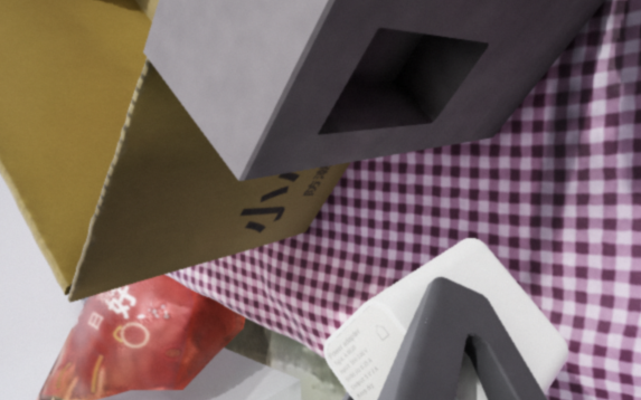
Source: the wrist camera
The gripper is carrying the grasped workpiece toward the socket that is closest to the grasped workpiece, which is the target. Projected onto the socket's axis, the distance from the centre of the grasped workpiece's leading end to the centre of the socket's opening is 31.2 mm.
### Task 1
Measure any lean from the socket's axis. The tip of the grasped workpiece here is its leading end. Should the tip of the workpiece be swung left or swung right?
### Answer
It should be swung left.

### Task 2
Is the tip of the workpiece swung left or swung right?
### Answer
It's swung right.
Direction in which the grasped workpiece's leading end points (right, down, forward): [-0.62, -0.76, 0.20]

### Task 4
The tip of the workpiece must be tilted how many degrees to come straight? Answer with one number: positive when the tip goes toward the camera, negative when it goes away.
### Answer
-6°
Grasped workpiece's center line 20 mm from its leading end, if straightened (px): [455, 349]
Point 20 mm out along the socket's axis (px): [467, 143]
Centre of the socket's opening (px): [411, 85]
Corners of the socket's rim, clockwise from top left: [378, 27], [490, 43], [433, 123], [317, 134]
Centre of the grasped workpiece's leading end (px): [402, 284]
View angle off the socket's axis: 63 degrees
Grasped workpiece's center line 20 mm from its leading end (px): [453, 350]
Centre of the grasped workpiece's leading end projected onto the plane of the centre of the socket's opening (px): [329, 194]

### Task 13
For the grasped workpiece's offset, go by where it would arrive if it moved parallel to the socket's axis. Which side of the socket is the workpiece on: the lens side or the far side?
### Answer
the far side

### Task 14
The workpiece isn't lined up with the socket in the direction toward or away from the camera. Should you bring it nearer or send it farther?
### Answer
Nearer
